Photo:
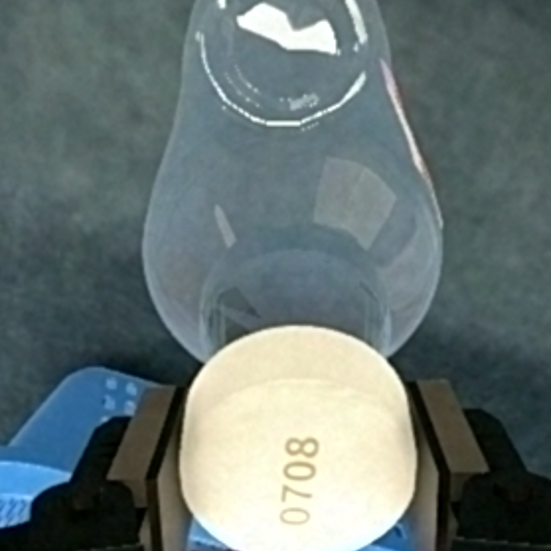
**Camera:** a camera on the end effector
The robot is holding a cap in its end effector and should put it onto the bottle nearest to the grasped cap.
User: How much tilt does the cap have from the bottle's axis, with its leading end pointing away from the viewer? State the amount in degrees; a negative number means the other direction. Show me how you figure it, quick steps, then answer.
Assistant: If it were straight, the cap would be seen about 39° from end-on
It's seen about 38° from end-on
Its back end leans 39 - 38 = 1° toward the viewer, so its leading end points away from the viewer
So: 1

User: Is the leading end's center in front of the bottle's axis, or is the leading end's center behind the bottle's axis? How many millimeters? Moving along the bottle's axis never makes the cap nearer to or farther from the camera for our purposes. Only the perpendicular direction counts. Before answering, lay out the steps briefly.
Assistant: Leading end at (296, 414), bottle at (296, 360)
Gap along the axis ≈ 11.9 mm
Pushed straight on, it lands at (295, 371)
Its miss has a component of 11.4 px away from the viewer
Scale that way ≈ 4.73 px/mm
Offset = 11.4 / 4.73 = 2.4 mm
So: behind, 2.4 mm
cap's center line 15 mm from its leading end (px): (298, 476)
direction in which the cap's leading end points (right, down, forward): [-0.01, -0.62, 0.78]
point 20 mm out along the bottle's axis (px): (298, 435)
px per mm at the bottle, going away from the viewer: 4.8
